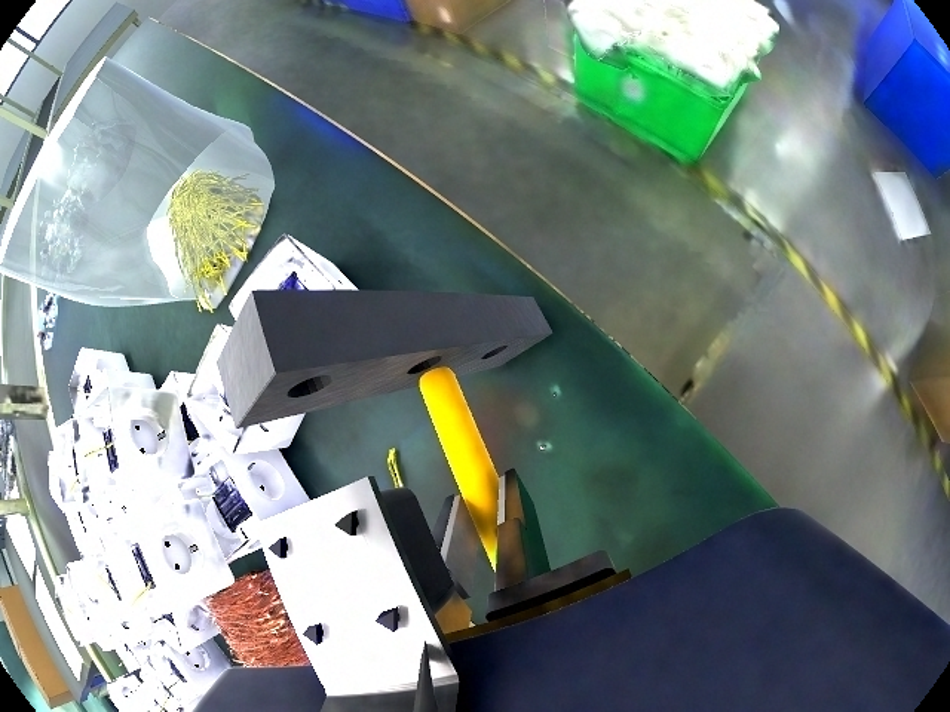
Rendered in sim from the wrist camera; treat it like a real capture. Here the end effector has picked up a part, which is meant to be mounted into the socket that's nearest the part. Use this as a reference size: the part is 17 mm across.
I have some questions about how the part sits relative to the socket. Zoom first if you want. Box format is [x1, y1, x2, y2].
[350, 300, 540, 490]
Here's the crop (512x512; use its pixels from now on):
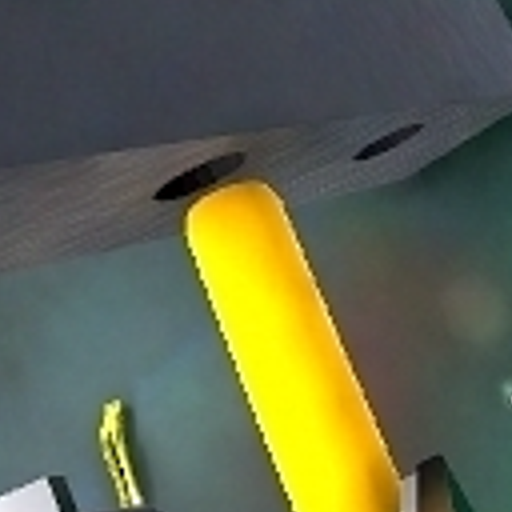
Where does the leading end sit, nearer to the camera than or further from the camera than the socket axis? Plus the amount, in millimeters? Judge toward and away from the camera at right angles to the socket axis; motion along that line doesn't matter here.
Can't tell exactly from this view: somewhere between 10 mm nearer and 3 mm further. A closer look or another angle would help.
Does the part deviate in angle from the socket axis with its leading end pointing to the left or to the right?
Right
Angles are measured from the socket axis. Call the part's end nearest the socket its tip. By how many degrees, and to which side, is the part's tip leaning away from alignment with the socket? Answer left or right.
4 degrees, right
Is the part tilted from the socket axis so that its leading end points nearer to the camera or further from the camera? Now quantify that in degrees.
11 deg further
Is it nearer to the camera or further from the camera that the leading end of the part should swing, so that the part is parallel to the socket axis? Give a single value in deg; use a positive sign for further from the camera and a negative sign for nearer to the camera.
-11
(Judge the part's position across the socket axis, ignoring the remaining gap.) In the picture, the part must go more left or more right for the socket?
More left
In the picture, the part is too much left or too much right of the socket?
Too much right
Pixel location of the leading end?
(228, 204)
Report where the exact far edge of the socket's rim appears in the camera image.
(205, 187)
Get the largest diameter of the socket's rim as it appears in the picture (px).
104
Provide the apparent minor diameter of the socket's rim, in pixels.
23
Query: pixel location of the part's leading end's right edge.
(271, 187)
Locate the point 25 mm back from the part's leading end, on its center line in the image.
(281, 335)
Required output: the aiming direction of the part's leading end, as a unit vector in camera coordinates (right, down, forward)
[-0.38, -0.84, 0.39]
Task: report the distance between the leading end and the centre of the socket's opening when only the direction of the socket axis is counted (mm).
6
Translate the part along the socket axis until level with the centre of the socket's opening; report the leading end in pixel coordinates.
(213, 172)
